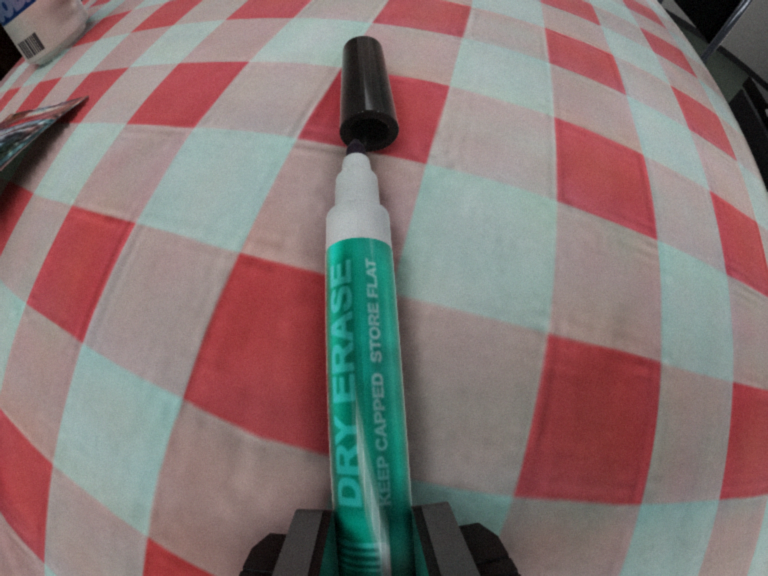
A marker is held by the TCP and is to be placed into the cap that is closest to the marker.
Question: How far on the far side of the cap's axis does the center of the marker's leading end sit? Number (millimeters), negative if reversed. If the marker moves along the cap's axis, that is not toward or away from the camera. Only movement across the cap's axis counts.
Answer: 2
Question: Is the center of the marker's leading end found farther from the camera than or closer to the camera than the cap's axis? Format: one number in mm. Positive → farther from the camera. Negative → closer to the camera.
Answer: 2
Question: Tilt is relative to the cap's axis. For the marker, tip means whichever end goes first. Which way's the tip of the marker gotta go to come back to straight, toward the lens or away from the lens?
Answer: Toward
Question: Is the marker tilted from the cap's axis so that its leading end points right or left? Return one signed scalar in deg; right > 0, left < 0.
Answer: 1
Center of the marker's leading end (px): (355, 140)
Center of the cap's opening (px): (369, 132)
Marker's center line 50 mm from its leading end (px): (361, 313)
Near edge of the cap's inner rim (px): (368, 118)
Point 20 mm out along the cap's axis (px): (374, 190)
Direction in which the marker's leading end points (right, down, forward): [-0.06, -0.92, 0.38]
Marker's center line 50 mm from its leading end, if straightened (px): (365, 316)
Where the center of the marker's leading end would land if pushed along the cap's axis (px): (355, 137)
